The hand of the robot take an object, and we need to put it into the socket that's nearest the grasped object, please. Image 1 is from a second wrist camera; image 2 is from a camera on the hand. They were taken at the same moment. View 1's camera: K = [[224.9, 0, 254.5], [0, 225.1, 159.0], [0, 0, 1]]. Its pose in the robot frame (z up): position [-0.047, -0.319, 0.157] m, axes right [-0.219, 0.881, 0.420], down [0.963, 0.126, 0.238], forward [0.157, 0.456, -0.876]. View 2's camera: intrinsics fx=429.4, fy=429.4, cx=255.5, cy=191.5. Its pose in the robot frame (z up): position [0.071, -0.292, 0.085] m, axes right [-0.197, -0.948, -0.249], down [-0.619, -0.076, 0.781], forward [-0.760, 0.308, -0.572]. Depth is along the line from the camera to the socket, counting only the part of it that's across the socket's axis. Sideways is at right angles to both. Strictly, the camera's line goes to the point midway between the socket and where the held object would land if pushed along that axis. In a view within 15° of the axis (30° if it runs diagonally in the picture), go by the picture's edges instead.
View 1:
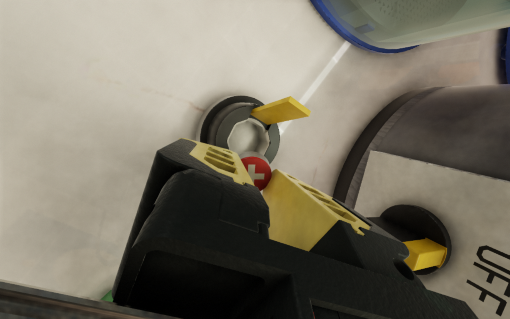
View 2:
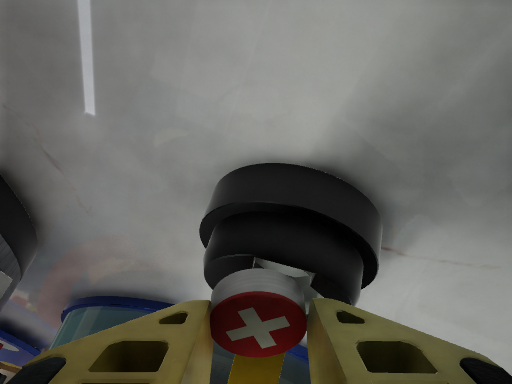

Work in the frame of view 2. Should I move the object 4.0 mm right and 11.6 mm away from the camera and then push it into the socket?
Not yet. Tilt the object's tail end 12 deg left and 20 deg away from the camera, pivoting on its leading end. Then make that move, and guide it straight in.
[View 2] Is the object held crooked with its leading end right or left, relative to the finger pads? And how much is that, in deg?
0 deg
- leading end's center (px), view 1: (250, 169)
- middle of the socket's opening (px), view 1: (248, 144)
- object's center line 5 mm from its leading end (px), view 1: (250, 173)
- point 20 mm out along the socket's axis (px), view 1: (263, 152)
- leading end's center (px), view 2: (257, 300)
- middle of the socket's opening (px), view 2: (276, 291)
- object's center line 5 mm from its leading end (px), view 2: (257, 317)
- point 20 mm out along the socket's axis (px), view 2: (258, 367)
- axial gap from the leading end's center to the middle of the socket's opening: 8.3 mm
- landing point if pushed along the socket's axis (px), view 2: (265, 269)
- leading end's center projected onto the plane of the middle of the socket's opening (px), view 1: (244, 165)
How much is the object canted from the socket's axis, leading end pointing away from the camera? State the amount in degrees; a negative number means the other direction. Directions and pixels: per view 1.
12
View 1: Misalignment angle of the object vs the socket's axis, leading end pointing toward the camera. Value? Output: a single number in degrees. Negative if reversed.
-12
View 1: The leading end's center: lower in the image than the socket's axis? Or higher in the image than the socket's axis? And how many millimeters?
11.4 mm lower
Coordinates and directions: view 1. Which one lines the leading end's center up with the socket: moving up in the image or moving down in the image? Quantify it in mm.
11.4 mm up
